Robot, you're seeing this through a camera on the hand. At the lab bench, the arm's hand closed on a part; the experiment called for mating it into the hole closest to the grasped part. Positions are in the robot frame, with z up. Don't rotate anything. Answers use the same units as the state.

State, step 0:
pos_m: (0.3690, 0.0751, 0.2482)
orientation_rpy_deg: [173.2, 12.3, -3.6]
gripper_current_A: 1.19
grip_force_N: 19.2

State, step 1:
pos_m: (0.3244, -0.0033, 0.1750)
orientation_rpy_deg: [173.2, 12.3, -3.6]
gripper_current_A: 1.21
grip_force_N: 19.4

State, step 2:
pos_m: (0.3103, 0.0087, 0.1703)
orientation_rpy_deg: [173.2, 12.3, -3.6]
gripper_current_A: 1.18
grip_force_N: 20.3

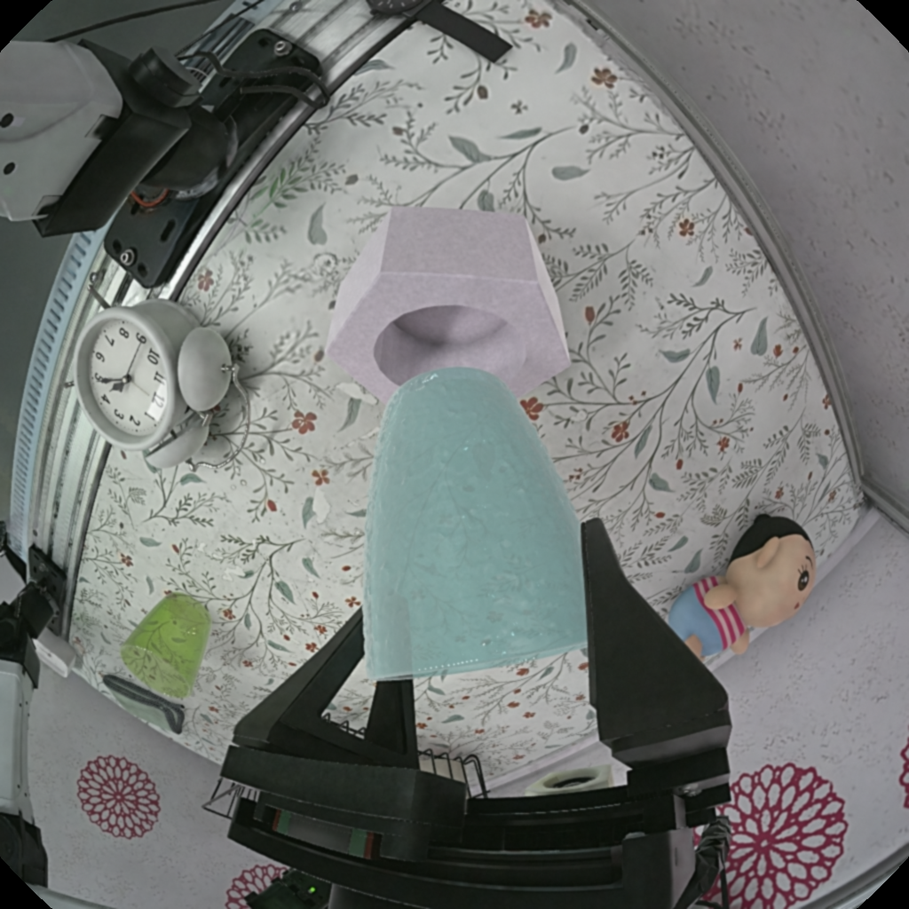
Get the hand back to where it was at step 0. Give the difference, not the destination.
(0.0587, 0.0664, 0.0779)
